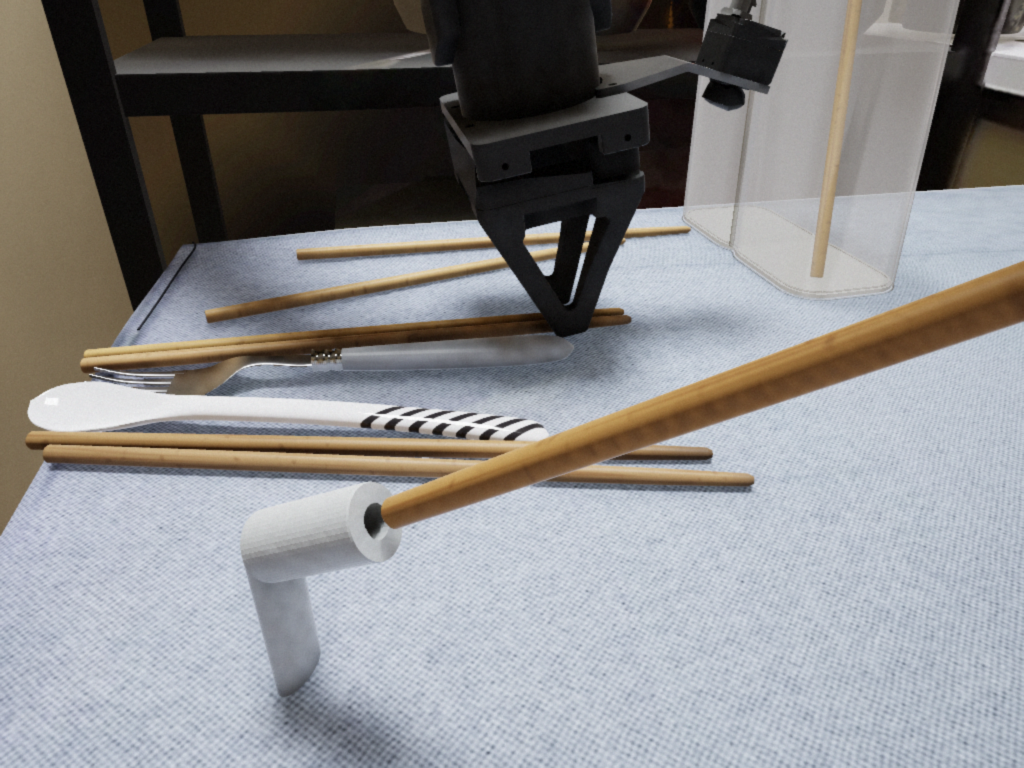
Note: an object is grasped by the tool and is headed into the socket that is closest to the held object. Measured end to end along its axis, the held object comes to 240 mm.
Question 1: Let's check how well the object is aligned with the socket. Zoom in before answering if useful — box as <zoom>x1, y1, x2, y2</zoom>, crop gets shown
<zoom>340, 410, 530, 600</zoom>
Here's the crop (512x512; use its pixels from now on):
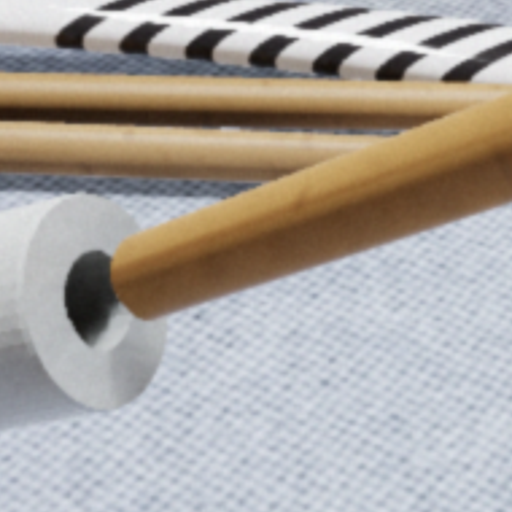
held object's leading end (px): (139, 278)
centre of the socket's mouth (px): (98, 300)
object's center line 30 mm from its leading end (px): (453, 168)
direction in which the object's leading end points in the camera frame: [-0.77, 0.34, 0.54]
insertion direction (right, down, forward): [-0.85, 0.26, 0.46]

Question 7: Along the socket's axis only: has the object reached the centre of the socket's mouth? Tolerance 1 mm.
no
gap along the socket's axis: 0.4 cm
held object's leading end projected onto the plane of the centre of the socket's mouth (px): (101, 287)
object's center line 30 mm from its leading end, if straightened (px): (489, 198)

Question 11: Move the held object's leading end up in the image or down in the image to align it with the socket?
down

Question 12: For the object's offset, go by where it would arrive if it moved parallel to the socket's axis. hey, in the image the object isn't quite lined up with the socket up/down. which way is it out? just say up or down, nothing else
up

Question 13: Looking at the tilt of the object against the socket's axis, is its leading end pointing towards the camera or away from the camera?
away

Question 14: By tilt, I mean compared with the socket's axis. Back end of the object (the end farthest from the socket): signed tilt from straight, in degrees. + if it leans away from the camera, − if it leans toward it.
-6°

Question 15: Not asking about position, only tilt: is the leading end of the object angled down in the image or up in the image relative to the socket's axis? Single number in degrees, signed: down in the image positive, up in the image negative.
5

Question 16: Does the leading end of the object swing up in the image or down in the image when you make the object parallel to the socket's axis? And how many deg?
up, 5°
